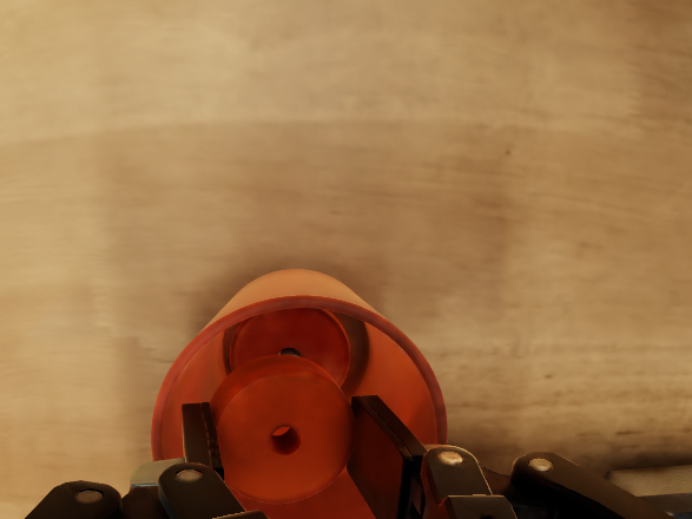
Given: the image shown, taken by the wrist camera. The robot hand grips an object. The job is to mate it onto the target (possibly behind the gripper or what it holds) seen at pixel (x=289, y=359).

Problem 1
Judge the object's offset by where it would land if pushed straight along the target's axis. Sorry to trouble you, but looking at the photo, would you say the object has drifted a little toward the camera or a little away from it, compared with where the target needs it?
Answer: away

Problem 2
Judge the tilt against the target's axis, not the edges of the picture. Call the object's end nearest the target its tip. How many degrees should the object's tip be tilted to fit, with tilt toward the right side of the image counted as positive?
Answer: 12°

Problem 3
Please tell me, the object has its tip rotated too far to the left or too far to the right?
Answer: Too far to the left.

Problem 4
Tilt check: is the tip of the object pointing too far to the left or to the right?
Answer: left

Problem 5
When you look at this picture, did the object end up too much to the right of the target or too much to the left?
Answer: left
